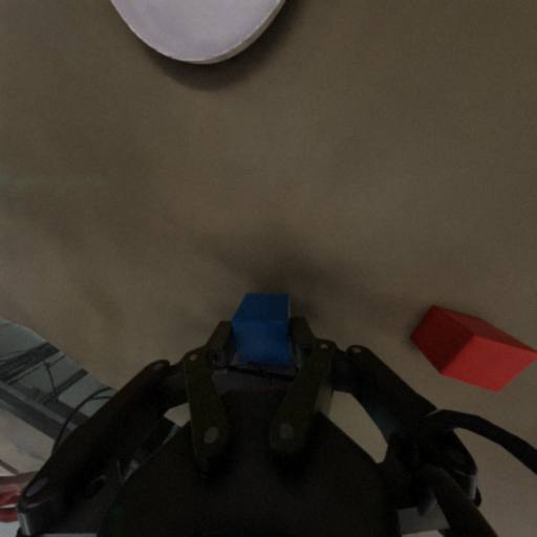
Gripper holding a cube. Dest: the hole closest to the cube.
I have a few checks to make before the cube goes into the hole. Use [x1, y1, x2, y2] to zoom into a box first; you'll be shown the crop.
[180, 270, 310, 400]
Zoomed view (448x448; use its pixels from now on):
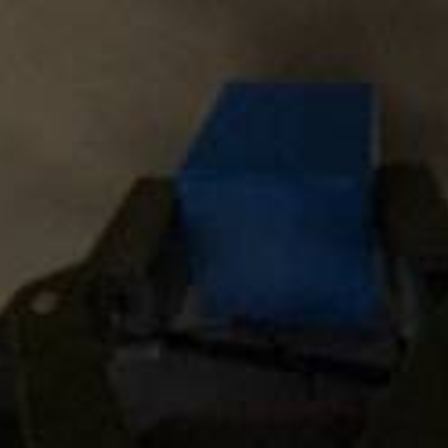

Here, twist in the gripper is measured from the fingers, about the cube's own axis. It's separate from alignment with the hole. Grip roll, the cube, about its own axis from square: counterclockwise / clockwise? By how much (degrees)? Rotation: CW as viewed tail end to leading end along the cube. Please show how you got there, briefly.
Across its leading end, its midline runs from (224, 251) to (377, 262)
Square in the fingers, that would run from (221, 262) to (376, 250)
So it's rolled about 10° clockwise
Answer: clockwise, 10°

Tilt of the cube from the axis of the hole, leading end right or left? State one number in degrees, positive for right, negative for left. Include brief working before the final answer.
Leading end at (299, 256)
30 mm back along its center line: (291, 177)
If it were straight, that would be at (293, 175)
The difference has a component of 2.6 px left
At about 3.39 px/mm, that's 2.6 / 3.39 = 0.8 mm
Its tail end leans asin(0.8 / 30) = 2° that way, so its leading end points right
Answer: 2

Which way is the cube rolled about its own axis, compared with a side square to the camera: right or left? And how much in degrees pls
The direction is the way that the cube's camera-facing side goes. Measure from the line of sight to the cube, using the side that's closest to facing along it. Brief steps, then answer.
Across its leading end, its midline runs from (224, 251) to (377, 262)
Square to the camera, that would run from (221, 266) to (375, 247)
So it's rolled about 14° left
Answer: left, 14°

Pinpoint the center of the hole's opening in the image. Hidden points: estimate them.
(300, 260)

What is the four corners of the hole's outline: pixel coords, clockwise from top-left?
(248, 200), (385, 214), (374, 342), (196, 316)

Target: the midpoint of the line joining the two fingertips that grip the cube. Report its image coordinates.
(284, 192)

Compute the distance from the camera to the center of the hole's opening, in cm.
19.4 cm

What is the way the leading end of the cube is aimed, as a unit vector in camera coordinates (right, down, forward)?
[0.07, 0.94, 0.34]

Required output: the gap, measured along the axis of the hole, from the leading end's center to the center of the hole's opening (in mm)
3.4 mm

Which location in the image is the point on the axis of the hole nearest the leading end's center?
(300, 251)
